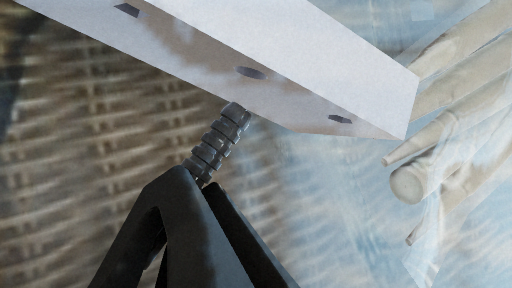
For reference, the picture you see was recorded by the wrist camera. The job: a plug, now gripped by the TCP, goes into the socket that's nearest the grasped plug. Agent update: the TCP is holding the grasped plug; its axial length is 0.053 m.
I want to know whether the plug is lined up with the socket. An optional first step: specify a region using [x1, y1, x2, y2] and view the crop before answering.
[100, 20, 310, 230]
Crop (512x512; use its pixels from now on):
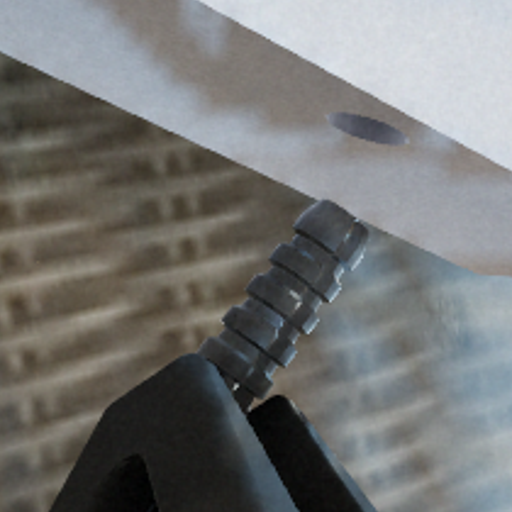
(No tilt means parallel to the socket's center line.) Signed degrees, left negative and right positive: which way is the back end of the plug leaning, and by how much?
-19°
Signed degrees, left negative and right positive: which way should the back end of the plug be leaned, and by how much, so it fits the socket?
+19°
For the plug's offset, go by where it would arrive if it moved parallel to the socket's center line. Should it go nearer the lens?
Yes
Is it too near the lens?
No
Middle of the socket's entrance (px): [367, 129]
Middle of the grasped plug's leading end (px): [347, 214]
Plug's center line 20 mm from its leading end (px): [247, 351]
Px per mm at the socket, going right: 8.5
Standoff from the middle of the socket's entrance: 9.9 mm
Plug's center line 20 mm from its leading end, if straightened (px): [299, 376]
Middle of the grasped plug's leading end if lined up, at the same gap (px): [343, 208]
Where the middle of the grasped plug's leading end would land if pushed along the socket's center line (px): [370, 136]
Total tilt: 19°
